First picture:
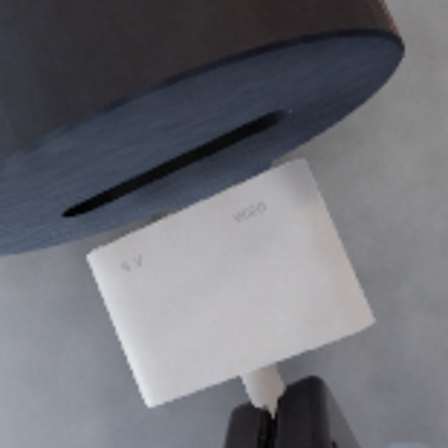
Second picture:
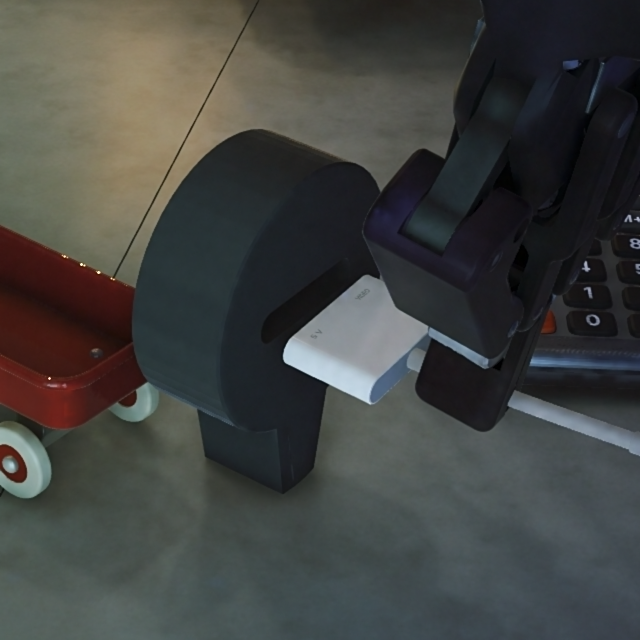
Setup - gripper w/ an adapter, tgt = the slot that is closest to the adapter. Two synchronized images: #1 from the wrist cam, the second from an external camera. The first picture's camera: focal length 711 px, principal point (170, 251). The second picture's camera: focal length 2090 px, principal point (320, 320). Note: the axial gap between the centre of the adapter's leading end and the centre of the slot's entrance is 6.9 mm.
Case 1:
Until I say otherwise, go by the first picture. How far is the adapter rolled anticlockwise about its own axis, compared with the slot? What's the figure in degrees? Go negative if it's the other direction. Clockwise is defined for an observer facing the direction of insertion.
4
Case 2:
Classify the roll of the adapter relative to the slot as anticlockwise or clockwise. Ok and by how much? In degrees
Anticlockwise, 4 degrees
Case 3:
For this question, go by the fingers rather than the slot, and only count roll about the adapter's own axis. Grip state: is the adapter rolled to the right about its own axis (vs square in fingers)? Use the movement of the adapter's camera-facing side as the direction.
No
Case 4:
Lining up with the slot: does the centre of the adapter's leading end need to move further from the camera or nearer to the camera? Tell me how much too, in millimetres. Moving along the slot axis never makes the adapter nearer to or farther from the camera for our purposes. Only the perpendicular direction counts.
Nearer, 2 mm
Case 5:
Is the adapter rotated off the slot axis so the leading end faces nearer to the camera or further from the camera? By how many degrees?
Nearer, 2 degrees
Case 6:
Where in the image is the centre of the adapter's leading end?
(191, 209)
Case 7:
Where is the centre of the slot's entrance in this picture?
(172, 166)
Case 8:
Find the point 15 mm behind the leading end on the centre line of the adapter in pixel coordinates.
(228, 299)
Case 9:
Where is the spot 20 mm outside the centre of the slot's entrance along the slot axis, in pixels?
(223, 287)
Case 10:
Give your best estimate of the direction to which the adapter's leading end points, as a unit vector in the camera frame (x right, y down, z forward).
[-0.38, -0.92, 0.08]
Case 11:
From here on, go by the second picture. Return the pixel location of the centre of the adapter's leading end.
(327, 317)
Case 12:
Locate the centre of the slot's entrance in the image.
(306, 300)
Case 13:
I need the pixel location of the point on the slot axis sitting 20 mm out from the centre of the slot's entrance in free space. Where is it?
(371, 328)
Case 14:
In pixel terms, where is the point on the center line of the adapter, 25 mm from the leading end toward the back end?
(409, 356)
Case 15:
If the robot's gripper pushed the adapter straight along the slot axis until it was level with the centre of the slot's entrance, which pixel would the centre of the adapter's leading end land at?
(305, 308)
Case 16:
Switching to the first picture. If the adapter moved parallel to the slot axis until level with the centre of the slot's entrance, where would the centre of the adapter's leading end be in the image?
(174, 168)
